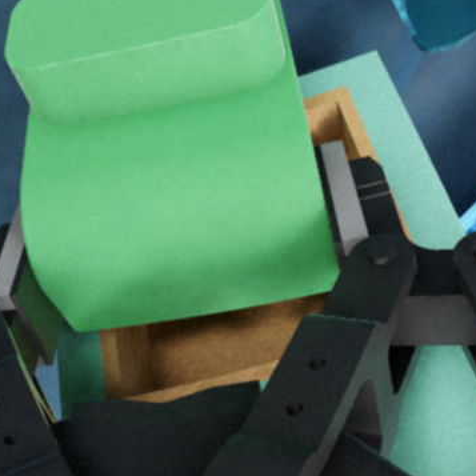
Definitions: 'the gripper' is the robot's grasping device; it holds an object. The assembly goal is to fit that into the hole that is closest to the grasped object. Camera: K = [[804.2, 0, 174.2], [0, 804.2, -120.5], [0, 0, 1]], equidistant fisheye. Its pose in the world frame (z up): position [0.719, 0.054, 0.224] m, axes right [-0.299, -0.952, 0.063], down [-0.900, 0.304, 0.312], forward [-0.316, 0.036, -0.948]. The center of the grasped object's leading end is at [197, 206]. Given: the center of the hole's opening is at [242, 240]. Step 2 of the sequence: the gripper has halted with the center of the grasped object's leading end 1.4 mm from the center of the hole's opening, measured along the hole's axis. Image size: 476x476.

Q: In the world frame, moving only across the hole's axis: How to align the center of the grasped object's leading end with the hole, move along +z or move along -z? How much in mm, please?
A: 12.4 mm +z
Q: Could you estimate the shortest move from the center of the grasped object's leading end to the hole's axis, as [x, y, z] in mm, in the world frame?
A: [-2.7, -9.0, 12.4]
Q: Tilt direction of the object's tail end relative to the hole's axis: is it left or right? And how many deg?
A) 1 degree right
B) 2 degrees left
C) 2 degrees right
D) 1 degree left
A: C
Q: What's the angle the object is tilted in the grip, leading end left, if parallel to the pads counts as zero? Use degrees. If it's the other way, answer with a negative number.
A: 0
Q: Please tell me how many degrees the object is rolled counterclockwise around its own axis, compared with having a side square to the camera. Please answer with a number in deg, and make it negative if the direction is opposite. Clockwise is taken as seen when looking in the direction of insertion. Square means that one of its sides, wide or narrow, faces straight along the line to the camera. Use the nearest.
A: -15
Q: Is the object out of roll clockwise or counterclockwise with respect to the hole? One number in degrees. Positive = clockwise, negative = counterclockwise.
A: 6
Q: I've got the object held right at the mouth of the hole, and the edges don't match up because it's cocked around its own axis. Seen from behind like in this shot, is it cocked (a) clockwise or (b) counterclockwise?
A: a
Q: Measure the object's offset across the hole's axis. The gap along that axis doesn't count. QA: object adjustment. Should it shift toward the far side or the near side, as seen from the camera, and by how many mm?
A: Near side, 14.1 mm
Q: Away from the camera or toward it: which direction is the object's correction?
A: Toward the camera.
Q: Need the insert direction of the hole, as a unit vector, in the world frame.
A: [-0.98, 0.00, -0.21]
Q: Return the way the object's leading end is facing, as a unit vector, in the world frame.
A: [-0.98, 0.03, -0.21]
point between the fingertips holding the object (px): [188, 207]
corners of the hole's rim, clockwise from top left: [98, 173], [336, 99], [423, 312], [123, 398]
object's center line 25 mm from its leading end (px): [172, 147]
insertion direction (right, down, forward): [0.28, 0.81, 0.51]
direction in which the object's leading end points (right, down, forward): [0.25, 0.82, 0.51]
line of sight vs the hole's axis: 34 degrees
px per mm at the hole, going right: 4.1
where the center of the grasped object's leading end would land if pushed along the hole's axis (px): [198, 209]
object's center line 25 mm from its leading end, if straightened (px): [169, 148]
